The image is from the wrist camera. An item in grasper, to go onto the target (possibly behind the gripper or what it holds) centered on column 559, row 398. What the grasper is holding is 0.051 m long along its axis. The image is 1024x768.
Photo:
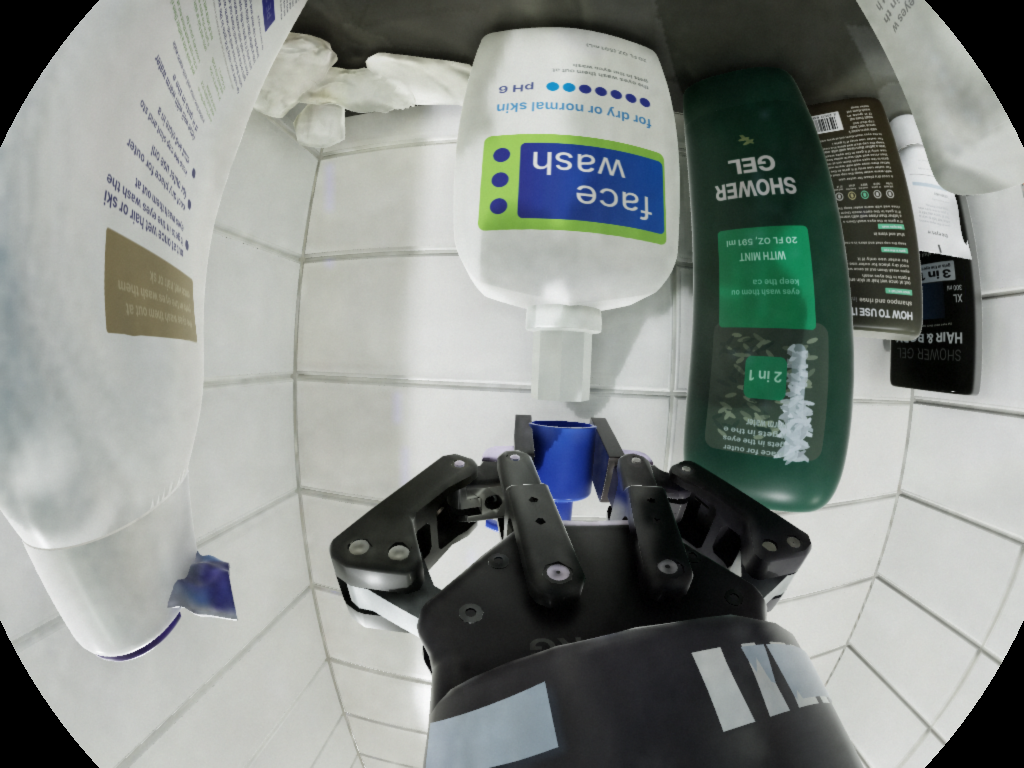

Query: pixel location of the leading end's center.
(562, 423)
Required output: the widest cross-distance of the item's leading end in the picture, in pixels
69 px
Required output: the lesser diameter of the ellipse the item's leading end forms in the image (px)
7 px
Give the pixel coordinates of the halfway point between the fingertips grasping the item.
(558, 436)
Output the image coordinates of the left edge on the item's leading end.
(527, 421)
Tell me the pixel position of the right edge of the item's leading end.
(597, 425)
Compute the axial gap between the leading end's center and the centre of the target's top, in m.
0.011 m
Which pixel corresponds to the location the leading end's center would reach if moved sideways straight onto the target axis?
(558, 423)
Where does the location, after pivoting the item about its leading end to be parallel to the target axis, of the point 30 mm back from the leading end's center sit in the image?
(558, 489)
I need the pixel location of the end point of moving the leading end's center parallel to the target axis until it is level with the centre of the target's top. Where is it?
(563, 398)
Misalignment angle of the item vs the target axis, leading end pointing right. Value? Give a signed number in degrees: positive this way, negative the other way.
0
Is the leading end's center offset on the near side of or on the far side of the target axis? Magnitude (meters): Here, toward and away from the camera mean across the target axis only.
Can't tell exactly from this view: probably between 0.008 m to the near side and 0.013 m to the far side. I'd look again from closer, or from another side.
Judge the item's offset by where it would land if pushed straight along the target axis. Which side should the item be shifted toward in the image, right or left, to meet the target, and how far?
Left, 2 mm
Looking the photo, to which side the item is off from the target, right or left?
Right
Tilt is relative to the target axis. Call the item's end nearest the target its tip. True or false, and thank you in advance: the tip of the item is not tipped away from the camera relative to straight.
False
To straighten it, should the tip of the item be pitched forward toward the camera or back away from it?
The tip should be pitched forward toward the camera.
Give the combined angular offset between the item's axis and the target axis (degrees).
3°
